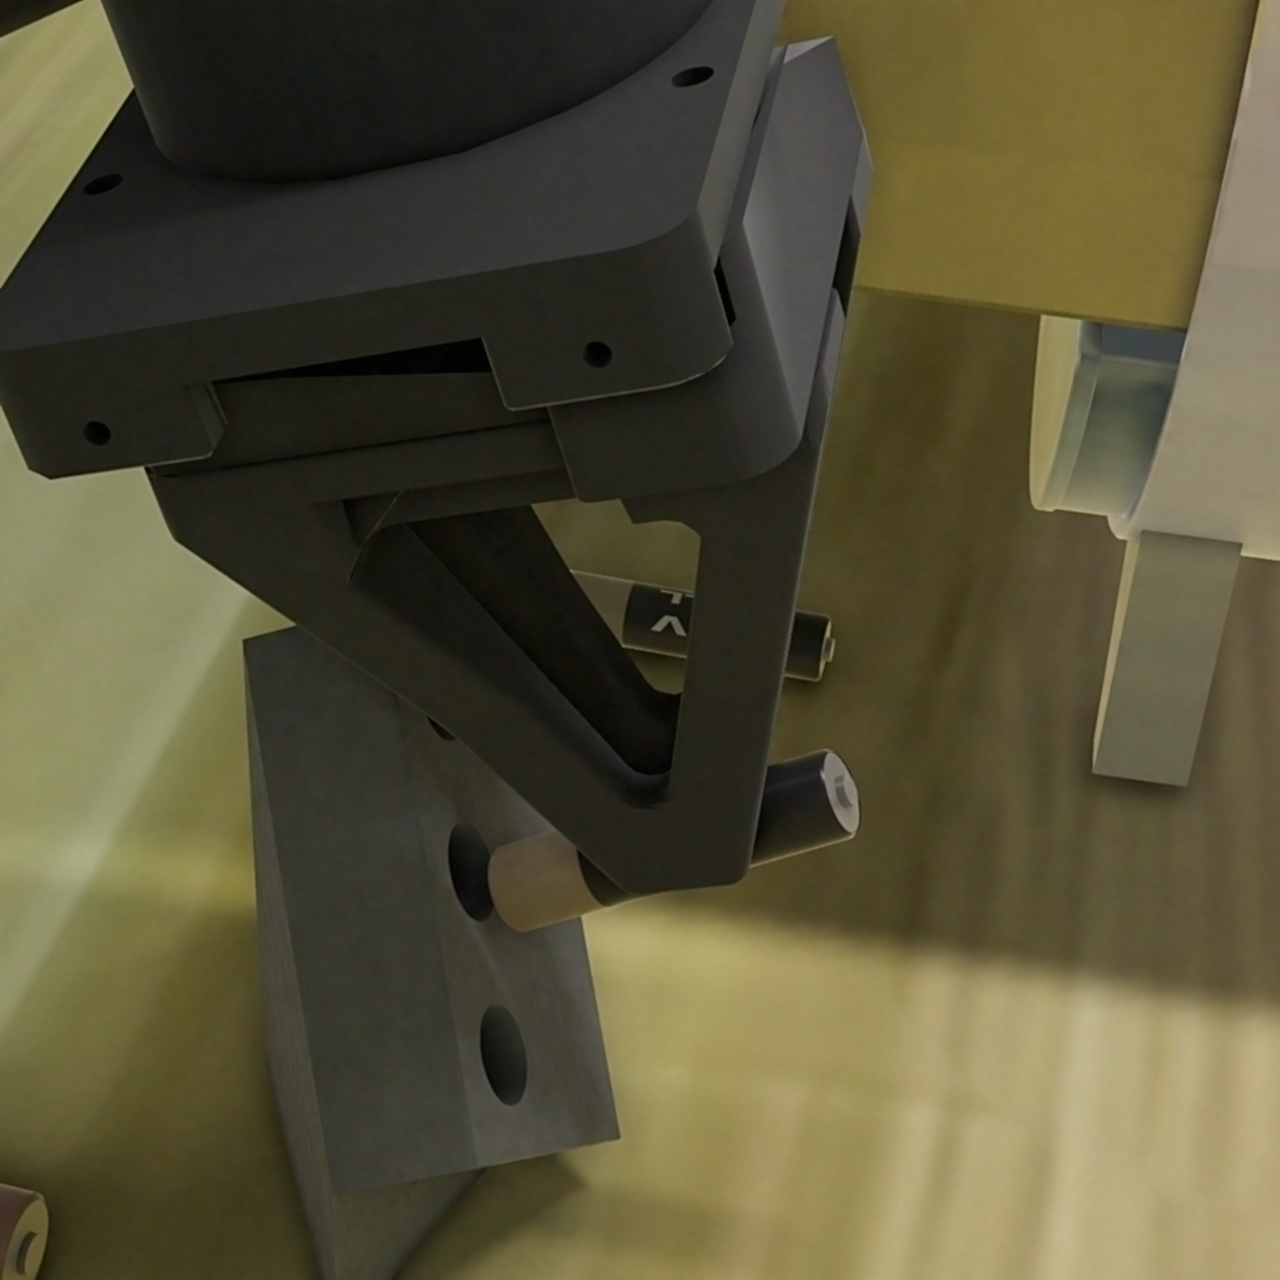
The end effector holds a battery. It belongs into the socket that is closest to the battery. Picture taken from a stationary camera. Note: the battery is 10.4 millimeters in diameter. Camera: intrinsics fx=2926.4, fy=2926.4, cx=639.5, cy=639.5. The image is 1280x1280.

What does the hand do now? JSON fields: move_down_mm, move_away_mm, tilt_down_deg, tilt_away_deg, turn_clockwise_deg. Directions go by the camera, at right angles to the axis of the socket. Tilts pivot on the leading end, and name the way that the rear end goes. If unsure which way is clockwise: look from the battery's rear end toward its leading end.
{"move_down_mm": -3.0, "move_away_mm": -1.9, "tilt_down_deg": 4, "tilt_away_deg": 2, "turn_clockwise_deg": 0}
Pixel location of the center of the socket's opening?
[472, 871]
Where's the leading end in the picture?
[508, 890]
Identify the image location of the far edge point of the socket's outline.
[493, 867]
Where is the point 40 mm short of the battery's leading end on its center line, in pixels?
[814, 800]
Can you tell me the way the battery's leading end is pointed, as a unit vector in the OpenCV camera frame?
[-0.87, 0.28, 0.39]
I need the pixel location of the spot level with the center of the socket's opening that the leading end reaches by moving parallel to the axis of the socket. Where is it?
[484, 895]
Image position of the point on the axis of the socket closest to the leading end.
[496, 866]
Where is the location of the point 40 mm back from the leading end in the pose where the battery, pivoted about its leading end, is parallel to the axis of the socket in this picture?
[824, 821]
